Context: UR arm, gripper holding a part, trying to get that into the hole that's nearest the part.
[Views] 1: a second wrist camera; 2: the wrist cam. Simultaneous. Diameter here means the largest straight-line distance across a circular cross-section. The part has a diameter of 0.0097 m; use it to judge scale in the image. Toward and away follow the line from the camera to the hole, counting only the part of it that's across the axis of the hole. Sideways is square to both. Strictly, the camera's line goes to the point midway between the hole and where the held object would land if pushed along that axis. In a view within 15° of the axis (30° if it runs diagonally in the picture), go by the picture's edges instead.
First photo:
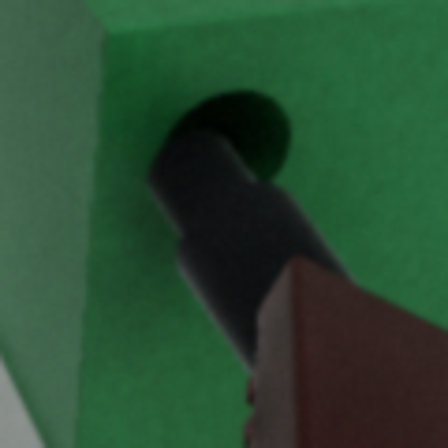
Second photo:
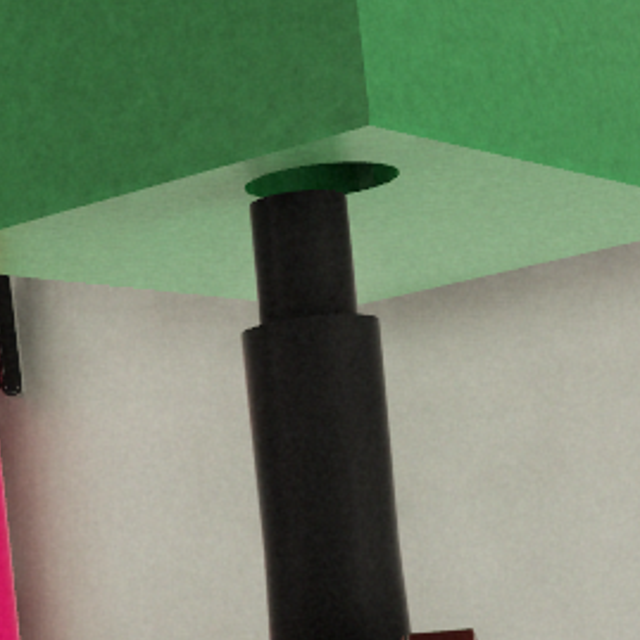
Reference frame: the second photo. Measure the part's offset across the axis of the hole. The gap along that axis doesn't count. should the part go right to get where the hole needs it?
yes

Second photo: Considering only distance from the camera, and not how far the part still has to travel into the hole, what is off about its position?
It is too close to the camera

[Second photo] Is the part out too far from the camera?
No

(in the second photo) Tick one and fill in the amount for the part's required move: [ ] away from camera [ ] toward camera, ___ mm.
Away from camera, 3 mm
